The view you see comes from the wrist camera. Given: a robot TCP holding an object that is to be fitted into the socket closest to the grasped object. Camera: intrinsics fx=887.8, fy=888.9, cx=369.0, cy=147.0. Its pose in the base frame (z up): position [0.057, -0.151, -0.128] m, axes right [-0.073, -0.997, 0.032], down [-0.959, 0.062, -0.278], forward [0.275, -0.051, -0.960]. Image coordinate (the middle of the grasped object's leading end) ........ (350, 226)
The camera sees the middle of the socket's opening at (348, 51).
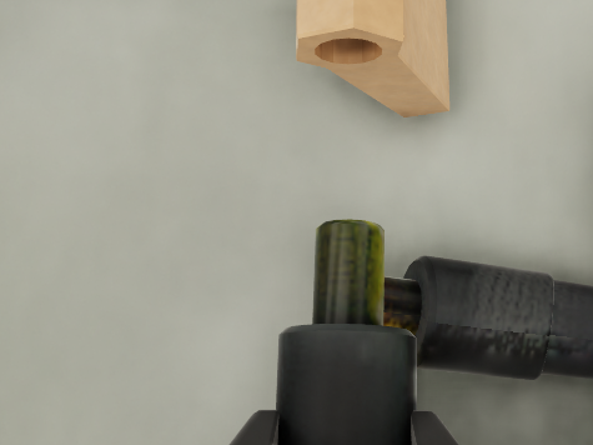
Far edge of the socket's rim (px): (348, 64)
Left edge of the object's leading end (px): (315, 225)
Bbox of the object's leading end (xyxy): [316, 218, 384, 233]
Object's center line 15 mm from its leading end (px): (347, 339)
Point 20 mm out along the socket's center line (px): (349, 184)
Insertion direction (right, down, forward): [-0.01, -0.96, 0.28]
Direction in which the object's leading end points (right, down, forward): [0.02, -0.95, 0.30]
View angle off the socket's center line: 68°
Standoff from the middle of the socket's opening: 26 mm
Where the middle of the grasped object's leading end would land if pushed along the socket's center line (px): (349, 43)
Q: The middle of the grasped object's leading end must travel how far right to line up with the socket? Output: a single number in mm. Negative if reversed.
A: 0
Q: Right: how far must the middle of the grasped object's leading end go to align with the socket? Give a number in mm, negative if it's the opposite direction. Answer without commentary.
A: 0
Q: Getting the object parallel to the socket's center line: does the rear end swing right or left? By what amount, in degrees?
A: 2° right
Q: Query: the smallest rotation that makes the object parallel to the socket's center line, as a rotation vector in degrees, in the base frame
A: [0, -2, 2]
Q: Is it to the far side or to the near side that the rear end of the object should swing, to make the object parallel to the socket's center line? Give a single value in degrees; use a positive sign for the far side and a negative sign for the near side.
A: 2
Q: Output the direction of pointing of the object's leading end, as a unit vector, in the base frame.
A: [1.00, -0.09, -0.03]
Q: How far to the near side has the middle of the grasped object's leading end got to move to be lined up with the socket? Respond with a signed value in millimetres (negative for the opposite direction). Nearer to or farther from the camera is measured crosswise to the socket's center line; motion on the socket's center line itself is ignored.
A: -3
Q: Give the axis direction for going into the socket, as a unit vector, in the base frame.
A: [1.00, -0.06, 0.00]
